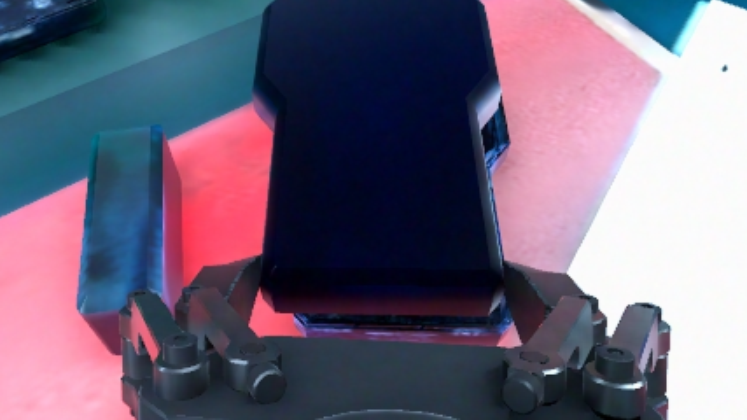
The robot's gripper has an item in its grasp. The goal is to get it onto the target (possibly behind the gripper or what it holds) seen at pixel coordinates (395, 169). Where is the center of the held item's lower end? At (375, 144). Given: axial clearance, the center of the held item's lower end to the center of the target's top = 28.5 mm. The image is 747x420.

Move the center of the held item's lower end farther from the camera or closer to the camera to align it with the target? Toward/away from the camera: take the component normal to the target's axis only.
farther
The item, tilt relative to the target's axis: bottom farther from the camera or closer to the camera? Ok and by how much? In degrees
0°
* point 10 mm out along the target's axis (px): (396, 156)
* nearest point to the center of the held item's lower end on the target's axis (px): (398, 130)
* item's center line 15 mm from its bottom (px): (375, 121)
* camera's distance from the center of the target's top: 29.9 cm
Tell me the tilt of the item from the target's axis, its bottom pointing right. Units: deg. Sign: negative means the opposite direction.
1
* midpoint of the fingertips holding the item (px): (378, 262)
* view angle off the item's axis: 37°
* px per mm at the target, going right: 2.3
